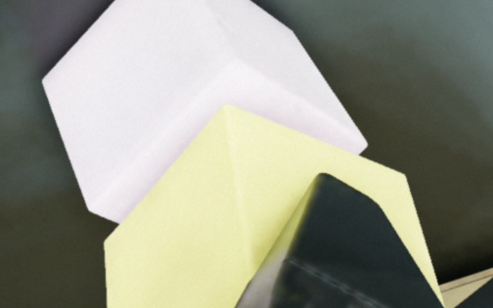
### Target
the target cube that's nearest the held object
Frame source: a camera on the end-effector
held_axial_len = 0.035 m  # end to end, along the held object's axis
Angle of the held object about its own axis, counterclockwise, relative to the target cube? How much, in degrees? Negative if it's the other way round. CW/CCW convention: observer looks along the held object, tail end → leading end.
13

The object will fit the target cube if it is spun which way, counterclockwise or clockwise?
clockwise

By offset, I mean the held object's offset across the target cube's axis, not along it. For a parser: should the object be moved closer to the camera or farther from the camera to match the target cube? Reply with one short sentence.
It should be moved farther from the camera.

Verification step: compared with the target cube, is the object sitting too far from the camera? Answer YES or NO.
NO
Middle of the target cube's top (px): (234, 178)
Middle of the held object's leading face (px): (253, 206)
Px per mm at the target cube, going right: 6.1
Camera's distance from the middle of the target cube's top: 17.2 cm
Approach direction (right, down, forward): [-0.36, -0.66, 0.66]
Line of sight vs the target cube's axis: 48 degrees
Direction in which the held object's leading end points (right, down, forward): [-0.14, -0.74, 0.66]
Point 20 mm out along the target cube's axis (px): (279, 265)
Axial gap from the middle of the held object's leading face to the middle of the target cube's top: 8.8 mm
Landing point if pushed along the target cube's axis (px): (234, 169)
